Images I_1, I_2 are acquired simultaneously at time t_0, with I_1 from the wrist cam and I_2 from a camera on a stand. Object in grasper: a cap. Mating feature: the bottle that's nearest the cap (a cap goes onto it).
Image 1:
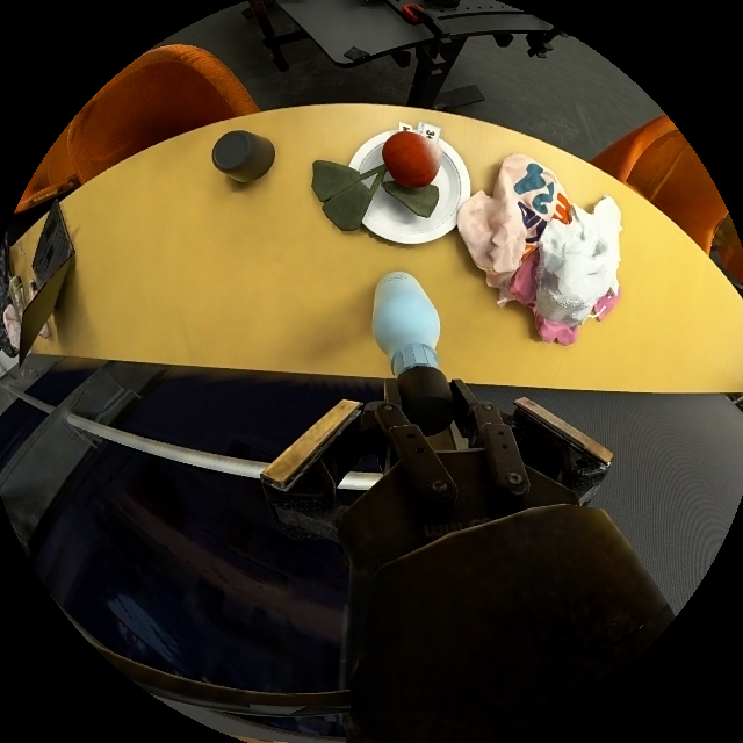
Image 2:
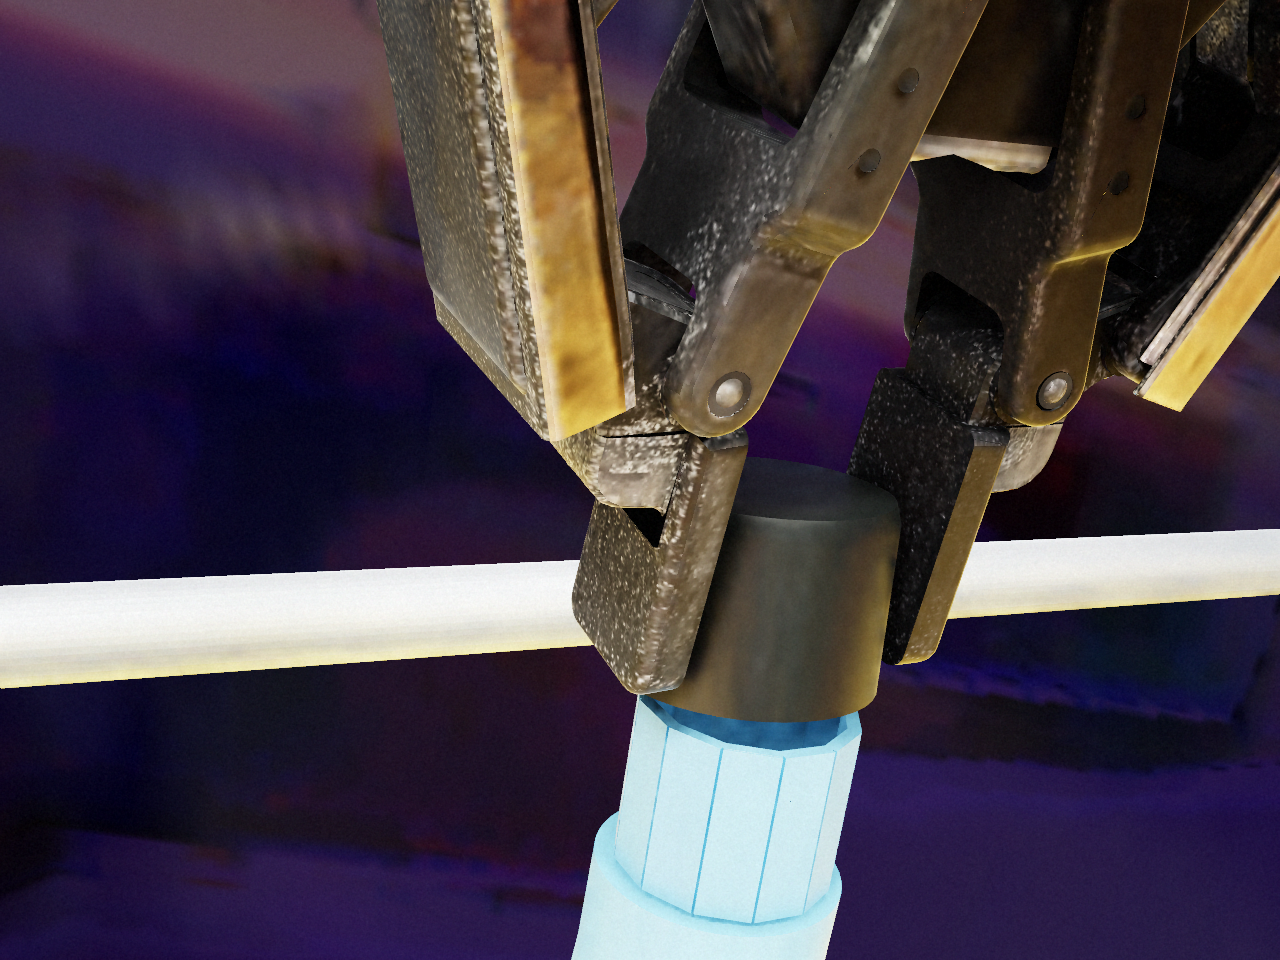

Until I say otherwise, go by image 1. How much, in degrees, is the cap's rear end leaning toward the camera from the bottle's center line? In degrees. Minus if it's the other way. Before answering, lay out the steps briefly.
If it were straight, the cap would be seen about 36° from end-on
It's seen about 42° from end-on
Its rear end leans 42 - 36 = 6° away from the camera, so its leading end points toward the camera
=> -6

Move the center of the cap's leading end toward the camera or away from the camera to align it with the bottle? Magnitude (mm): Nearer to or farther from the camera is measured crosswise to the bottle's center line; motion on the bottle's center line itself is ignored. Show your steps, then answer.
Image 1: leading end at (420, 388), bottle at (419, 383)
Image 2: leading end at (743, 673), bottle at (749, 701)
Let g be the gap along the axis, d the offset away from image 1's camera, and s the offset to the right in image 1
s ≈ 0.2 mm
In image 1 it looks 3.6 mm out along the axis: 0.57 g + 0.82 d = 3.6
In image 2 it looks 3.7 mm out along the axis: 0.91 g + 0.24 d - 0.34 s = 3.7
Solving: g = 3.7 mm, d = 1.9 mm
=> Toward, 1.9 mm

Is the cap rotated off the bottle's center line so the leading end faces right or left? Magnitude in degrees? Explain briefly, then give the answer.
Leading end at (420, 388)
20 mm back along its center line: (424, 410)
If it were straight, that would be at (424, 407)
The difference has a component of 0.8 px left
At about 1.64 px/mm, that's 0.8 / 1.64 = 0.5 mm
Its rear end leans asin(0.5 / 20) = 1° that way, so its leading end points right
=> Right, 1°
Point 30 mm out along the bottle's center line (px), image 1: (425, 412)
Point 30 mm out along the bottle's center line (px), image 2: (786, 500)
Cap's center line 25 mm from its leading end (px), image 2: (761, 500)
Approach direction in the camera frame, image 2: [-0.15, 0.94, 0.30]
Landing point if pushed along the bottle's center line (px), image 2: (739, 696)
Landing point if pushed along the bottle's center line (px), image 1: (419, 385)
